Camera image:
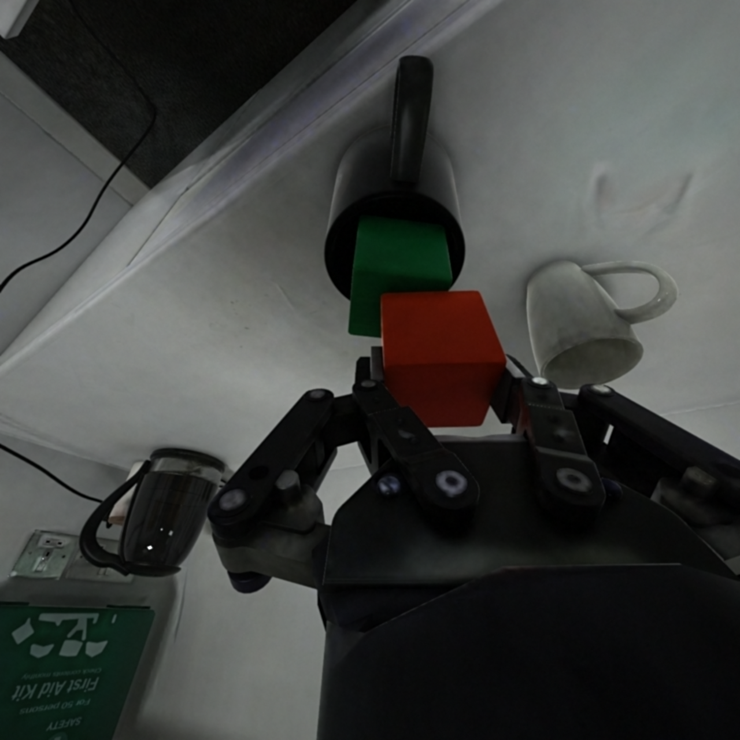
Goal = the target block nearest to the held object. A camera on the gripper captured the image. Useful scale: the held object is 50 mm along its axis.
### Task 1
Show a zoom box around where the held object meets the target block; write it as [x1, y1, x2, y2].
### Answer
[330, 180, 590, 440]
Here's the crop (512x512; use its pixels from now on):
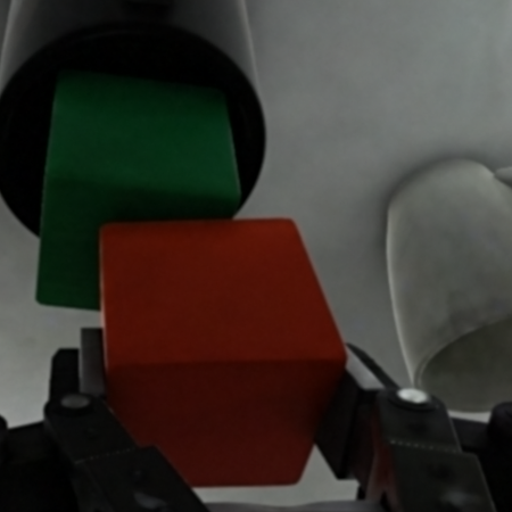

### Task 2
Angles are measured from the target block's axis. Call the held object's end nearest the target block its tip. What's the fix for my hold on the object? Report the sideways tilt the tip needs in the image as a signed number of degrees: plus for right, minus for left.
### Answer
3.6°

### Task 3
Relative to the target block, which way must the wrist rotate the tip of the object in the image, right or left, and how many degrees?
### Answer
Right, 3.6 degrees

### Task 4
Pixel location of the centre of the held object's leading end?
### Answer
[188, 291]

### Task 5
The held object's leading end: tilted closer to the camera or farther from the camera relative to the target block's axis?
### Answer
farther

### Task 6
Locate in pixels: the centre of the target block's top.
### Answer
[127, 258]

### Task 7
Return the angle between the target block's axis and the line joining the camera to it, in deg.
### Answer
44.2

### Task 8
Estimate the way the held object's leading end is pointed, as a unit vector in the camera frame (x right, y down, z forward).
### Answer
[0.00, -0.74, 0.67]

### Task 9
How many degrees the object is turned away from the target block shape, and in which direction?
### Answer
8.7° counterclockwise

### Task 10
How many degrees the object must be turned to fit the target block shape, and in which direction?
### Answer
8.7° clockwise

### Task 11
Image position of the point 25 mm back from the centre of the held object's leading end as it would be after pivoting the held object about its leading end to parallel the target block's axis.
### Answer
[193, 362]

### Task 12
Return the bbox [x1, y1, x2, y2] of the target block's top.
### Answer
[33, 173, 243, 324]

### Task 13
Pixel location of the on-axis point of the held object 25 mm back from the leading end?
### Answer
[199, 355]

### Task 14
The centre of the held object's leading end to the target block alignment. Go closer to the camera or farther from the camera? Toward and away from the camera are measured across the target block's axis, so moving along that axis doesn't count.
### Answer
closer

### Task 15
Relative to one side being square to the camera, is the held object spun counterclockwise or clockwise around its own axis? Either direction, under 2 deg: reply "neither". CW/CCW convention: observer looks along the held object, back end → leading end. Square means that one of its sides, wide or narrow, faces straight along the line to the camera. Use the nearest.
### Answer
clockwise
